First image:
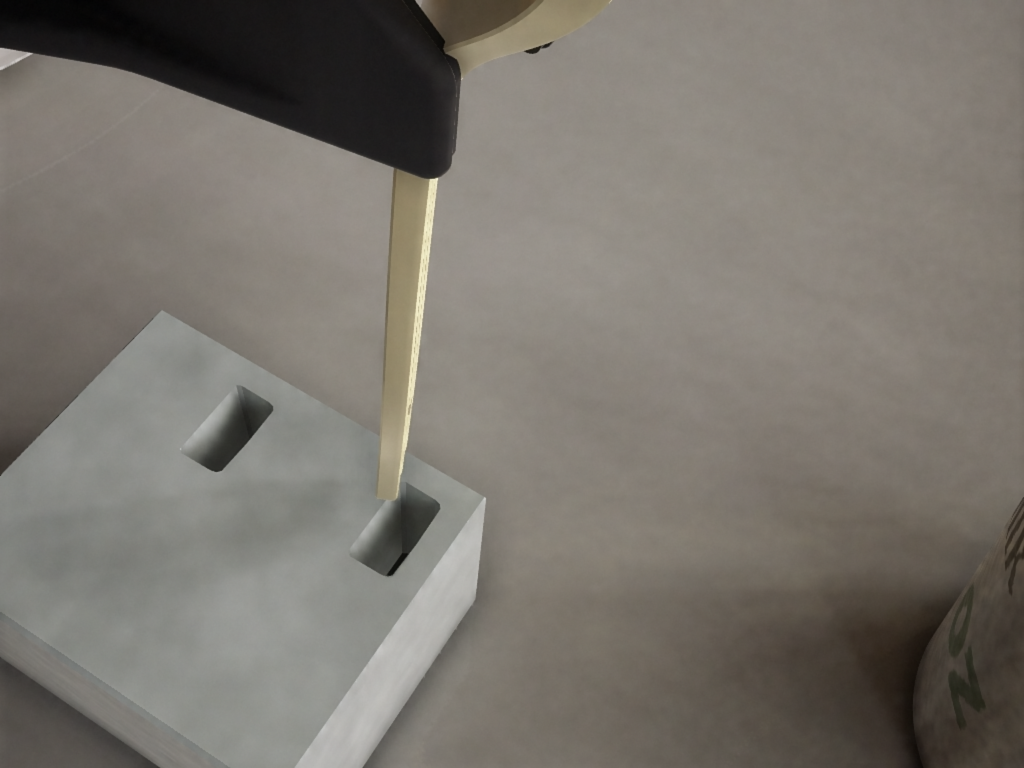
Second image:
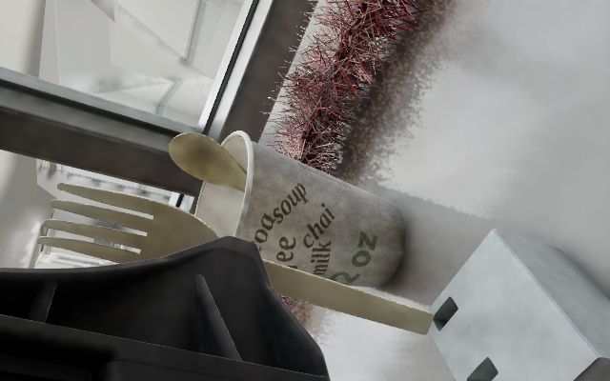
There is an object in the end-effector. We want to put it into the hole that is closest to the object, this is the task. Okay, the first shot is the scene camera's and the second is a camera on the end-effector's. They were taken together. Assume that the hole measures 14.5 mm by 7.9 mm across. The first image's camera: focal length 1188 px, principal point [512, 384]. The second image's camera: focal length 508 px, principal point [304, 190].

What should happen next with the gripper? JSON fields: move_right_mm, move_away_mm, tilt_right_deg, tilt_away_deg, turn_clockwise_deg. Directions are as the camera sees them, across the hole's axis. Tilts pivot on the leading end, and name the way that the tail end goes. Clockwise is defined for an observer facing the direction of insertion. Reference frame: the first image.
{"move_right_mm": 0.4, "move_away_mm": -5.4, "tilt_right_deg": -3, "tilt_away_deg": 5, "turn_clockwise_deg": 25}
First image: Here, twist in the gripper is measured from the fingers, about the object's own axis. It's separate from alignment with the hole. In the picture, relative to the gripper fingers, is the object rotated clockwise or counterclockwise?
It's rotated counterclockwise.
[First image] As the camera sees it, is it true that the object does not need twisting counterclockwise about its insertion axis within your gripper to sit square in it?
Yes
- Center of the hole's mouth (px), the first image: [396, 528]
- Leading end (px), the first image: [391, 471]
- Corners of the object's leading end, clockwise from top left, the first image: [386, 440], [407, 443], [396, 504], [374, 500]
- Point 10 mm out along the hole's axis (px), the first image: [394, 498]
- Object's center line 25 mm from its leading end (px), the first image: [399, 394]
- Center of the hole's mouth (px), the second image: [444, 313]
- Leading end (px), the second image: [428, 323]
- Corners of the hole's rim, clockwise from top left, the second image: [450, 294], [458, 308], [439, 332], [431, 318]
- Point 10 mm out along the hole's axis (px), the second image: [426, 310]
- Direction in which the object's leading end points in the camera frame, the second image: [0.87, 0.33, 0.36]
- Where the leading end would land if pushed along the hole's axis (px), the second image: [443, 326]
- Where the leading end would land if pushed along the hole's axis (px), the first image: [392, 496]
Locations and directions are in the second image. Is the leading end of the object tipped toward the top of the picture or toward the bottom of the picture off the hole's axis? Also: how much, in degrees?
5° down
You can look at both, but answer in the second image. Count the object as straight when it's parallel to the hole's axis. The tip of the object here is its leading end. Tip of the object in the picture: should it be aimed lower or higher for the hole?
higher
